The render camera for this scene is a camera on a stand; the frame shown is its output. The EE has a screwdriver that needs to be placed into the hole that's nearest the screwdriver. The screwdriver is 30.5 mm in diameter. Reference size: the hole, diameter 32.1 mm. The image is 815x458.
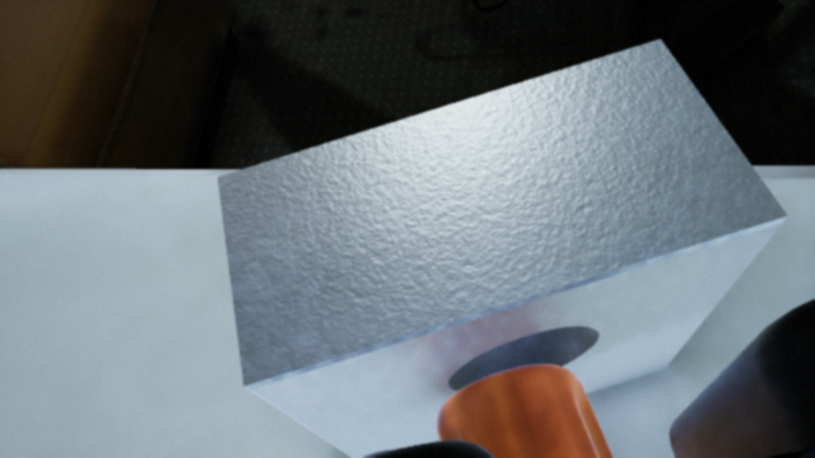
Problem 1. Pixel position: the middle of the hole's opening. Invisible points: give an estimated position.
(523, 361)

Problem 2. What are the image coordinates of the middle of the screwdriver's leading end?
(501, 387)

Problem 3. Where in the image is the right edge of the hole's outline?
(599, 335)

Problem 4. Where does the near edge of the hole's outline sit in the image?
(517, 338)

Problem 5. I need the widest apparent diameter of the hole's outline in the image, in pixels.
159 px

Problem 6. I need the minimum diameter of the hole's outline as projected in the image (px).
42 px

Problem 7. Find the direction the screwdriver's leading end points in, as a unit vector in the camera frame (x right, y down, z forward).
[-0.26, -0.82, 0.52]

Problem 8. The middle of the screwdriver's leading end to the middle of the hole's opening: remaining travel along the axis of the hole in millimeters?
3 mm

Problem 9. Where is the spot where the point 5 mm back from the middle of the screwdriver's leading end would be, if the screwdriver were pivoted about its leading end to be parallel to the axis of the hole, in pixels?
(509, 411)

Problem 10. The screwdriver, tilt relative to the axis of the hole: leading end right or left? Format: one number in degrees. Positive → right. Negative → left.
0

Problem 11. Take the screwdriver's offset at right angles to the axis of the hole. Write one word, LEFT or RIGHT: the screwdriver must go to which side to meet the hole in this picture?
RIGHT

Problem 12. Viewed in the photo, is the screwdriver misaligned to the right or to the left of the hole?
Left

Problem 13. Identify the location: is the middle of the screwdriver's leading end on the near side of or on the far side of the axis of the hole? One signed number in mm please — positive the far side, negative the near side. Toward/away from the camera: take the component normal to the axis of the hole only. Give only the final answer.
+2

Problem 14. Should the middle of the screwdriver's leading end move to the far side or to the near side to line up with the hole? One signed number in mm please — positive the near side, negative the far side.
+2
